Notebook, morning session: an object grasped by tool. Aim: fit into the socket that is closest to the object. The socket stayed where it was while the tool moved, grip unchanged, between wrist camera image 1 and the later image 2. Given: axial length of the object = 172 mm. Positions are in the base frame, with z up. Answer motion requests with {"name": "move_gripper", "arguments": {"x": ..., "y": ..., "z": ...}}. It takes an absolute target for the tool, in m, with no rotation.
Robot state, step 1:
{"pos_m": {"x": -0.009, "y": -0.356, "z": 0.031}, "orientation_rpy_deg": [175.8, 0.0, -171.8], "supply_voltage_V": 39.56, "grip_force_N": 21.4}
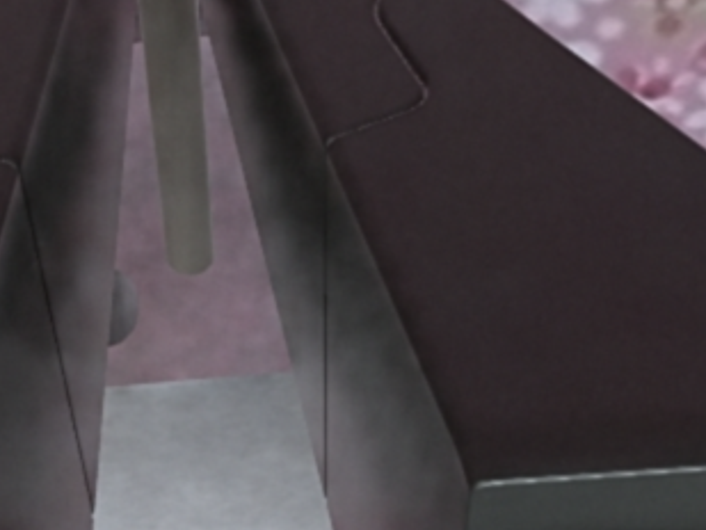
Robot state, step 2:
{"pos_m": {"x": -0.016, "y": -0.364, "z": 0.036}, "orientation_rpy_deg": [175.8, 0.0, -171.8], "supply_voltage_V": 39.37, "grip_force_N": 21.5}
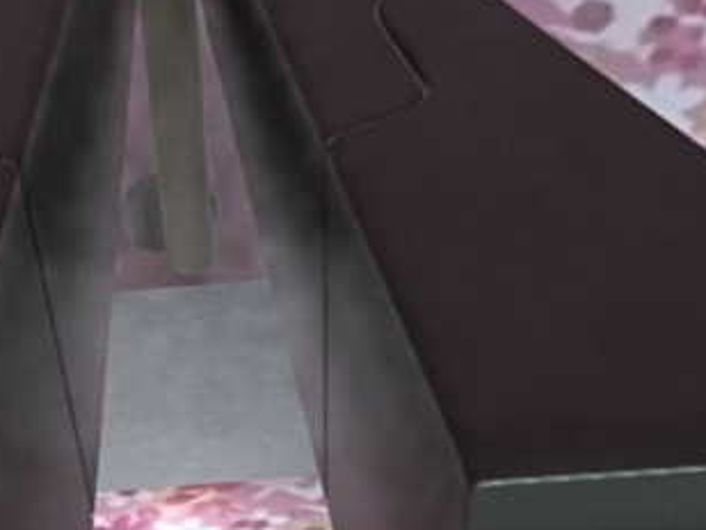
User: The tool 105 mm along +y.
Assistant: {"name": "move_gripper", "arguments": {"x": -0.016, "y": -0.259, "z": 0.036}}
